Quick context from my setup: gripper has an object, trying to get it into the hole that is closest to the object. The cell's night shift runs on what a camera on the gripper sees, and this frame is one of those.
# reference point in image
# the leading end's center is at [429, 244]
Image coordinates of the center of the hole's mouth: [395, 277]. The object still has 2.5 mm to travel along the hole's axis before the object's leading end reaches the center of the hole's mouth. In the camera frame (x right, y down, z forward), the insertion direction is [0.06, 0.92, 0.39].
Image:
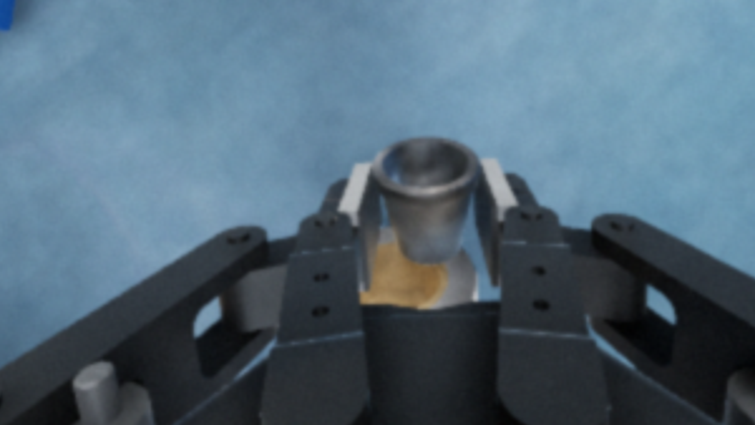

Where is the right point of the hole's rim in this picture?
[440, 273]
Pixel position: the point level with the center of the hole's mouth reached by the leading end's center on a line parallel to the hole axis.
[429, 250]
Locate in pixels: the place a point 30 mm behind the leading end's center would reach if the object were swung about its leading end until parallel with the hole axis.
[424, 164]
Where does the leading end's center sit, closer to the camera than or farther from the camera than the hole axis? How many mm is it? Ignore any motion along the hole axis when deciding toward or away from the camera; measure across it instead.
farther, 10 mm
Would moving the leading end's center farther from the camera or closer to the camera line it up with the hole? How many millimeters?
closer, 10 mm
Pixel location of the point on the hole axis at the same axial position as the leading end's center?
[394, 270]
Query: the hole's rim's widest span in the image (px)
92 px
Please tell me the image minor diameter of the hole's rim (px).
67 px
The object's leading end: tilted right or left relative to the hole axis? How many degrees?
left, 1°
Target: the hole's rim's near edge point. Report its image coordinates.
[396, 313]
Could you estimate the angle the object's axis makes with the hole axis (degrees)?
1°
